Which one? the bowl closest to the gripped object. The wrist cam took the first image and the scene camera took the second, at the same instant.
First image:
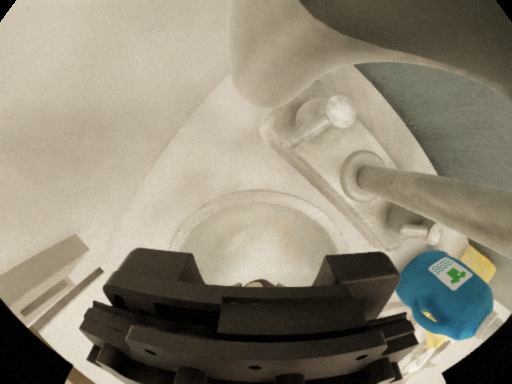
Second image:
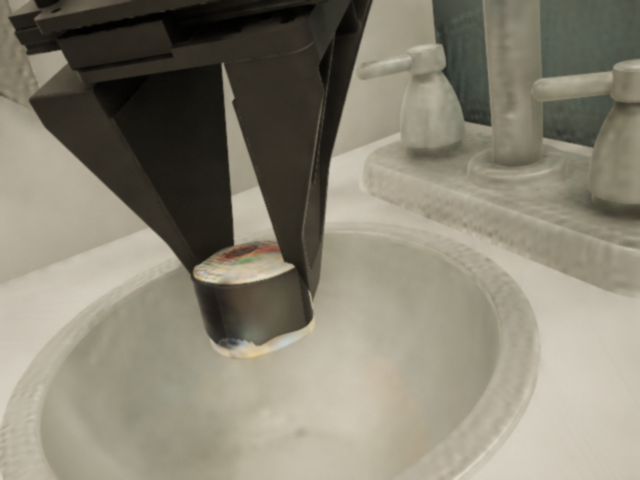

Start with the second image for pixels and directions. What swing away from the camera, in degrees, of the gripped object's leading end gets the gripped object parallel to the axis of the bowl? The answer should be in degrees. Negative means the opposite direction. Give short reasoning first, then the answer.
If it were straight, the gripped object would be seen about 57° from end-on
It's seen about 65° from end-on
Its tail end leans 65 - 57 = 8° farther from the camera, so its leading end points closer to the camera
=> 8
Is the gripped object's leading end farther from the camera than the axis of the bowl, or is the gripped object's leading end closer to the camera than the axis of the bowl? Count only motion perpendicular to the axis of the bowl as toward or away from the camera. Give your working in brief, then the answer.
The second image: leading end at (261, 334), bowl at (267, 333)
The first image: leading end at (260, 295), bowl at (258, 285)
Let g be the gap along the axis, d the offset away from the second image's camera, and s the offset to the right in the second image
s ≈ -1.7 mm
In the second image it looks 0.3 mm out along the axis: 0.84 g + 0.55 d = 0.3
In the first image it looks 8.3 mm out along the axis: 0.59 g - 0.71 d - 0.38 s = 8.3
Solving: g = 4.8 mm, d = -6.8 mm
=> closer
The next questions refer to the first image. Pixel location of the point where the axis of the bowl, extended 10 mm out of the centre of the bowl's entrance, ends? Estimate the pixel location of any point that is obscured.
(258, 292)
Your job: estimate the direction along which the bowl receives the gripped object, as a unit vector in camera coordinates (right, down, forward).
[0.00, -0.18, 0.98]
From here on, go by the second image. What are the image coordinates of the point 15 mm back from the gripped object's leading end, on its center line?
(252, 288)
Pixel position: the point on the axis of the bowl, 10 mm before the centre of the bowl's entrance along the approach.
(260, 307)
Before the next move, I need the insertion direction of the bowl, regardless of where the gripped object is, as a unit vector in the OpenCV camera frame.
[0.17, 0.88, 0.44]
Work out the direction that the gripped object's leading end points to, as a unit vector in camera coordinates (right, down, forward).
[0.14, 0.94, 0.30]
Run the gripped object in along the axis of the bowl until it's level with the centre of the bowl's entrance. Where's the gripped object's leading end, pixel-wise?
(265, 347)
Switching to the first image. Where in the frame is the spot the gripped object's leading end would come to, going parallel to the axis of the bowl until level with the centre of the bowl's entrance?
(260, 292)
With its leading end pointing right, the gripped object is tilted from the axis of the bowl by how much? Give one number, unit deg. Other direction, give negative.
1
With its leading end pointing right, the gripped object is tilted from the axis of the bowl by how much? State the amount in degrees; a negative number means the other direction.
1
